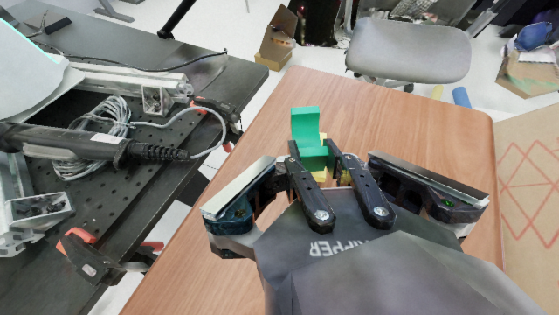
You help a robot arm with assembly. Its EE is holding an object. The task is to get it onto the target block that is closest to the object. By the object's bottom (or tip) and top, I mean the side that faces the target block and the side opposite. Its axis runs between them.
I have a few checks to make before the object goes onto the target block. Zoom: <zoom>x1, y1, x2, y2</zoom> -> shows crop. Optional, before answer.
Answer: <zoom>250, 120, 350, 220</zoom>
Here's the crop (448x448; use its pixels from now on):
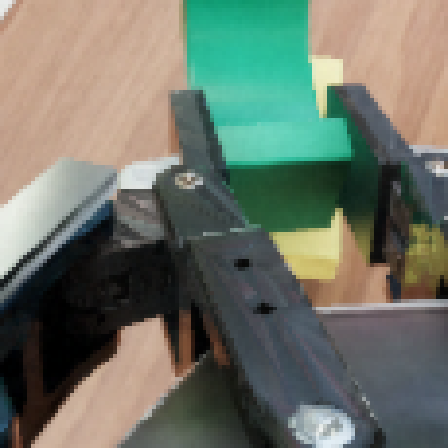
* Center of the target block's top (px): (286, 147)
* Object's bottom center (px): (249, 122)
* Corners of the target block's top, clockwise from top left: (237, 49), (343, 57), (343, 260), (221, 248)
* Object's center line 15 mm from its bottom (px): (254, 84)
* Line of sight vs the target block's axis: 31°
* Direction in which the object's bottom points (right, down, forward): [0.05, 0.52, 0.86]
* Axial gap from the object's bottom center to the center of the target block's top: 17 mm
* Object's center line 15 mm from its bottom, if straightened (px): (255, 86)
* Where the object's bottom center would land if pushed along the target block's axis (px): (244, 157)

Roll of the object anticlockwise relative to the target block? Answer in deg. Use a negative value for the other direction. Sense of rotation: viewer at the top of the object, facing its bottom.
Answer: +10

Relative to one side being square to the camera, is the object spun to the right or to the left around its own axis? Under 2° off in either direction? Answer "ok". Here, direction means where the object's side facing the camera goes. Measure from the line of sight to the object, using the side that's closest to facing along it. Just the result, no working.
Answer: Right

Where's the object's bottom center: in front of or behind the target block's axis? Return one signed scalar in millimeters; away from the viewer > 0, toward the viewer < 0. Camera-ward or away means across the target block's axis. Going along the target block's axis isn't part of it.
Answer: -5

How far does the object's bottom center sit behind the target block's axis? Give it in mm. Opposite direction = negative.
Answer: -5
